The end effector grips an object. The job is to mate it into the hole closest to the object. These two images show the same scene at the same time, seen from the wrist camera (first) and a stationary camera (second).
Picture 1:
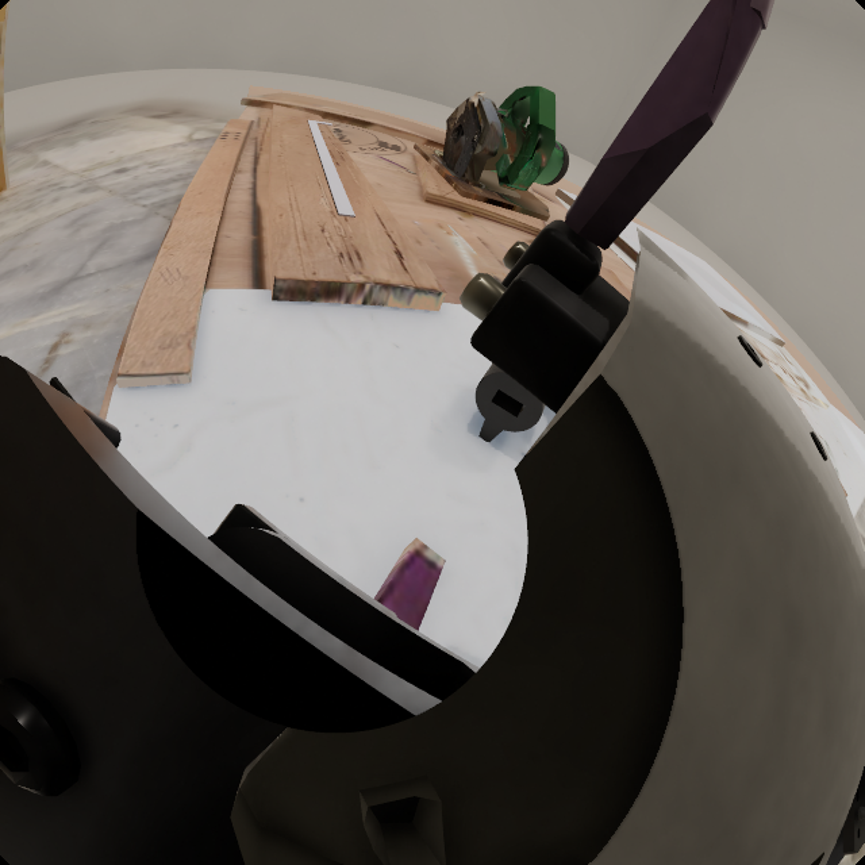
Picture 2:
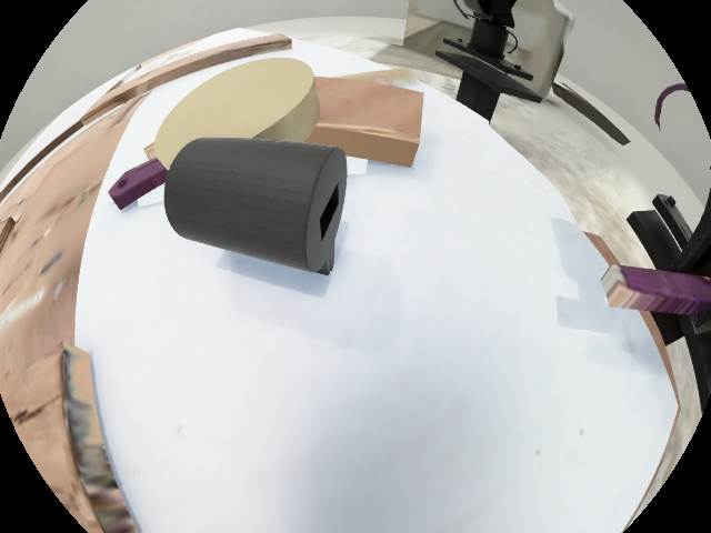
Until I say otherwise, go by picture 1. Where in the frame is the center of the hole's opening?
(508, 403)
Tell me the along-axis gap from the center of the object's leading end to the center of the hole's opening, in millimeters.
107
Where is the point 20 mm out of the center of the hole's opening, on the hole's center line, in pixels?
(497, 424)
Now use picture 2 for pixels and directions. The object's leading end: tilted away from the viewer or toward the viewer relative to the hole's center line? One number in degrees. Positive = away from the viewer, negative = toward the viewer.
8
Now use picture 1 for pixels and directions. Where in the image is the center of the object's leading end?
(425, 553)
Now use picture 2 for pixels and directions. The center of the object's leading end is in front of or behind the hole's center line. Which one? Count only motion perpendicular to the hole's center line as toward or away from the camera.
in front
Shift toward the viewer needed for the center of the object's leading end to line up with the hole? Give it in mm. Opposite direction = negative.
-3
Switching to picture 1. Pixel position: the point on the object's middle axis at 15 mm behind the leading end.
(410, 582)
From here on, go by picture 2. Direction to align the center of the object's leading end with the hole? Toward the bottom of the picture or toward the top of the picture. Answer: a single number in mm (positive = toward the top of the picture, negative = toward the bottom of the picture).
-2
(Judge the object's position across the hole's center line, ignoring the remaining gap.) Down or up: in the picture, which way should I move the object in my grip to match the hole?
down
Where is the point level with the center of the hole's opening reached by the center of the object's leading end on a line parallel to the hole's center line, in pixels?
(329, 204)
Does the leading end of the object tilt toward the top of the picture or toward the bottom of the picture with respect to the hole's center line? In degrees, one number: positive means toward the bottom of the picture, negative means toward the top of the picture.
9
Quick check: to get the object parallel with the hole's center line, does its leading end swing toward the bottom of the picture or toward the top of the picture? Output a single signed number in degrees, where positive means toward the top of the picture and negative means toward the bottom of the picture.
9
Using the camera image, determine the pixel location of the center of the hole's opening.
(330, 210)
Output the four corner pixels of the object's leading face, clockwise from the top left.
(609, 263), (621, 291), (609, 306), (599, 279)
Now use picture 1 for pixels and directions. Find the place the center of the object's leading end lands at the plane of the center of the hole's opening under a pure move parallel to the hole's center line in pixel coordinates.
(509, 399)
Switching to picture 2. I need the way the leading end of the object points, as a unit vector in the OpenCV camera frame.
[-0.96, -0.10, 0.26]
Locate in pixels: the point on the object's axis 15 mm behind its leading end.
(633, 287)
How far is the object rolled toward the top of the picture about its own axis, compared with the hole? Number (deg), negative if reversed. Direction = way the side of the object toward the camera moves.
8
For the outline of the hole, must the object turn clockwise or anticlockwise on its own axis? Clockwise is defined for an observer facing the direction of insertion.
anticlockwise
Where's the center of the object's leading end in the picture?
(610, 285)
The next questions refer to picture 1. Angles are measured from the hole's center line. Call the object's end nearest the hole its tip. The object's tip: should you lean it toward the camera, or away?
toward
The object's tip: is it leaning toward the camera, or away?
away
